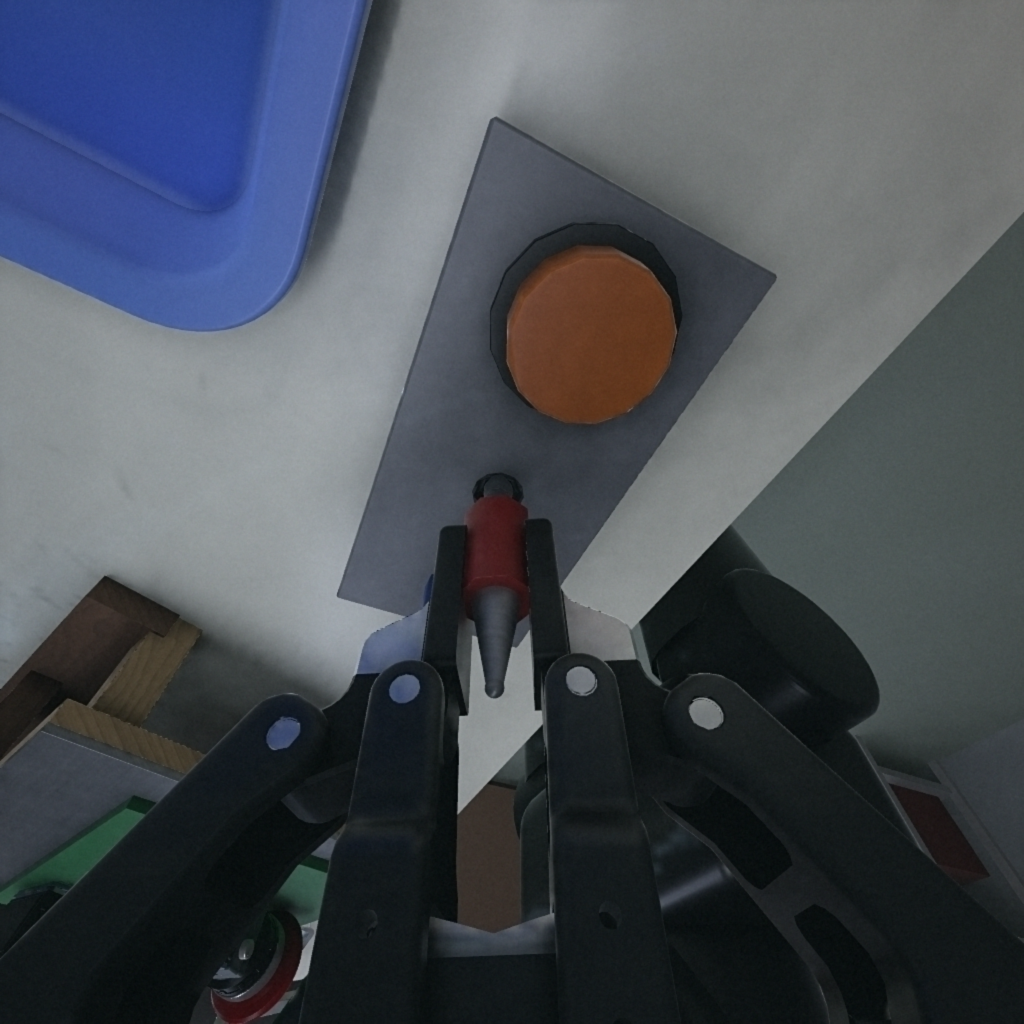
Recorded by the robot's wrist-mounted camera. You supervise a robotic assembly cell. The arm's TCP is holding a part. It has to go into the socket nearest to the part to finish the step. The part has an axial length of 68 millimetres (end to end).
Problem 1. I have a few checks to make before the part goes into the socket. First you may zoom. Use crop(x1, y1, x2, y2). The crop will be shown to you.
crop(410, 400, 560, 550)
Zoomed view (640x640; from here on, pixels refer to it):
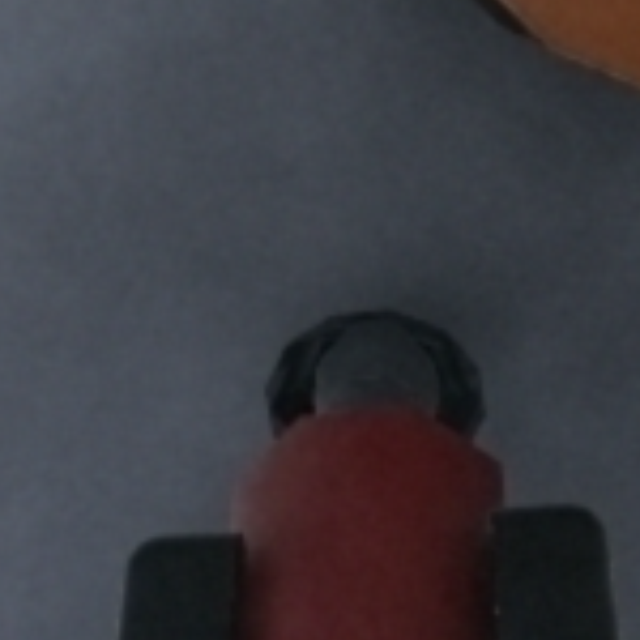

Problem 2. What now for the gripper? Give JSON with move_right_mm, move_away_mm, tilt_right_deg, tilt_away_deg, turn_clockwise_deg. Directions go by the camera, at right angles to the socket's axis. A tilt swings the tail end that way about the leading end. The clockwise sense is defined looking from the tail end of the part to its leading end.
{"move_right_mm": 0.0, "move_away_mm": 5.4, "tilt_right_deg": -1, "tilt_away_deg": -1, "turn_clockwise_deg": 0}
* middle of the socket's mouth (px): (375,403)
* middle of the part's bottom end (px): (377,347)
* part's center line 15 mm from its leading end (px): (374,484)
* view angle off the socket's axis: 35°
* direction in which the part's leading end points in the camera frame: [-0.01, -0.61, 0.79]
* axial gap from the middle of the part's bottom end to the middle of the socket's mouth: 1.2 mm
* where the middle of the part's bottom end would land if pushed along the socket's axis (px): (377,337)
